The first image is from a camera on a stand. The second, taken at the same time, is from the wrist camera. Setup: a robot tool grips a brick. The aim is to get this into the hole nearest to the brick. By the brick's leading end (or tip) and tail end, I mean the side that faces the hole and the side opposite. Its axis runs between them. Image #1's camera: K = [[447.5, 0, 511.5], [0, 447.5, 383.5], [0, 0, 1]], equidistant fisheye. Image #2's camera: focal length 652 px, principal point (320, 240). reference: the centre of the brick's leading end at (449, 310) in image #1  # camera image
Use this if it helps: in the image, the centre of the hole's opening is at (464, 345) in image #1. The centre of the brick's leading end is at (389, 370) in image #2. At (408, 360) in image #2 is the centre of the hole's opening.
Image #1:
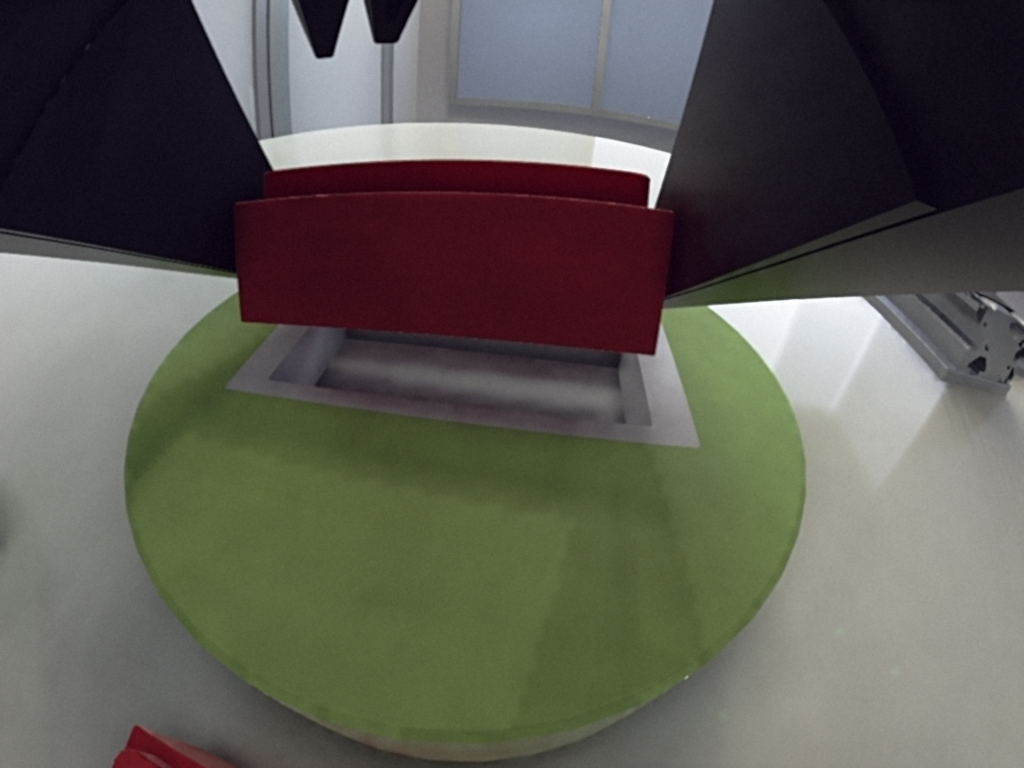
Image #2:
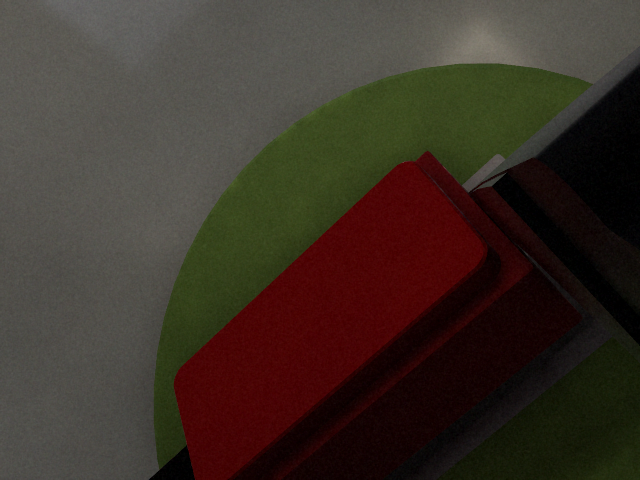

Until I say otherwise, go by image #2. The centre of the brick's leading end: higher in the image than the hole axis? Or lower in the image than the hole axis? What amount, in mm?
3 mm lower
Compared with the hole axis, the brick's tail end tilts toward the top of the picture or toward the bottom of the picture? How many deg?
7.9 deg up
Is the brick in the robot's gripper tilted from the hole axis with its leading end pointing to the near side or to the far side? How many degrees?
14.9 deg to the near side
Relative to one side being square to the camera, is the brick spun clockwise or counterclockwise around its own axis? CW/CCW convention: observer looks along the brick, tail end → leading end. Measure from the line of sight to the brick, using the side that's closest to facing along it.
clockwise
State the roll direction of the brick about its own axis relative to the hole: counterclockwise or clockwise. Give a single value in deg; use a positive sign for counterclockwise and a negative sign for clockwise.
-1.8
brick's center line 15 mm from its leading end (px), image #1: (452, 222)
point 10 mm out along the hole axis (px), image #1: (465, 296)
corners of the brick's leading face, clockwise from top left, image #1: (239, 322), (329, 288), (625, 309), (656, 357)
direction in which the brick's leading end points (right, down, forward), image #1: [-0.06, 0.93, 0.37]
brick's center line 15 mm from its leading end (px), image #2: (340, 343)
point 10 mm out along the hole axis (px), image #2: (389, 353)
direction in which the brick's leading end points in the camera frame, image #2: [0.61, 0.44, 0.66]
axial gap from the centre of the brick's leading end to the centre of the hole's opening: 8 mm
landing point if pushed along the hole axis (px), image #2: (404, 375)
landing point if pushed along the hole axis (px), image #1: (449, 349)
